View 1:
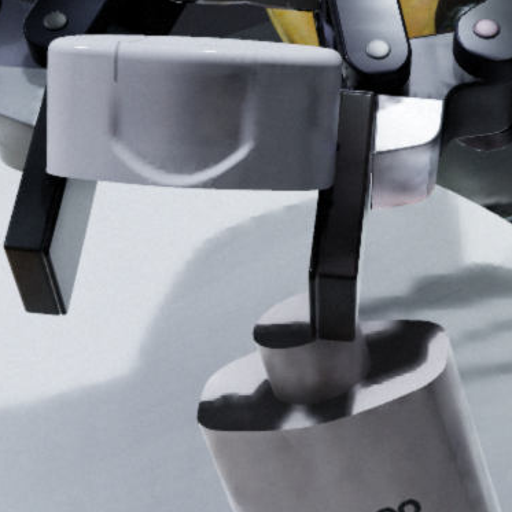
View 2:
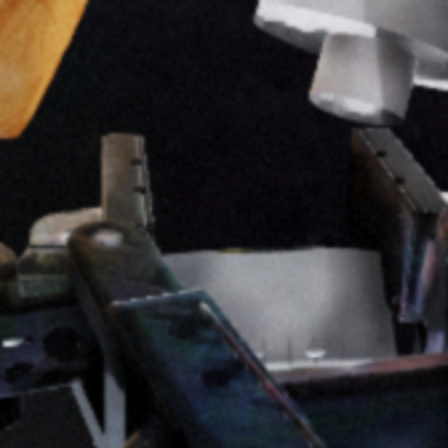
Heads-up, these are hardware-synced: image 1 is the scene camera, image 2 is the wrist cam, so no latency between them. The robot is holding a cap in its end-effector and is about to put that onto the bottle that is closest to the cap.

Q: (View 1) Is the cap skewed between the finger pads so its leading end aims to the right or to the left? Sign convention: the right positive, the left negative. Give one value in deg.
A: 1
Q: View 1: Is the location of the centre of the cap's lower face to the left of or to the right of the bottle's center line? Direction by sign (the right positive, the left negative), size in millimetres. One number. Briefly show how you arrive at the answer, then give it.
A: Leading end at (192, 175), bottle at (302, 318)
Gap along the axis ≈ 32.6 mm
Pushed straight on, it lands at (254, 343)
Its miss has a component of 53.6 px to the left
Scale that way ≈ 5.87 px/mm
Offset = 53.6 / 5.87 = 9.1 mm
So: -9.1
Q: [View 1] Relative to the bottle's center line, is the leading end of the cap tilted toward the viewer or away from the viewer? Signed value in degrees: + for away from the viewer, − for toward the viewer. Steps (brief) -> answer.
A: If it were straight, the cap would be seen about 68° from end-on
It's seen about 82° from end-on
Its back end leans 82 - 68 = 14° away from the viewer, so its leading end points toward the viewer
So: -14
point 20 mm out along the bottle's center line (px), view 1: (267, 217)
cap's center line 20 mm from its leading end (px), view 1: (197, 50)
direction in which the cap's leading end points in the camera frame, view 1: [-0.05, 0.99, 0.16]
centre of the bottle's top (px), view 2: (355, 110)
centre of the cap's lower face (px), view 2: (257, 270)
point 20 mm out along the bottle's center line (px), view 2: (325, 216)
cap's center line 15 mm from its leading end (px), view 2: (261, 350)
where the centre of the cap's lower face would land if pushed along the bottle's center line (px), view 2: (308, 101)
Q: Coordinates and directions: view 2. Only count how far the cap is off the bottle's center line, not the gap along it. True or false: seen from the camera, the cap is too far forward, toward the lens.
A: False
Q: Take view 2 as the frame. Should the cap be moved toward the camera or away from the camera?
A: toward the camera
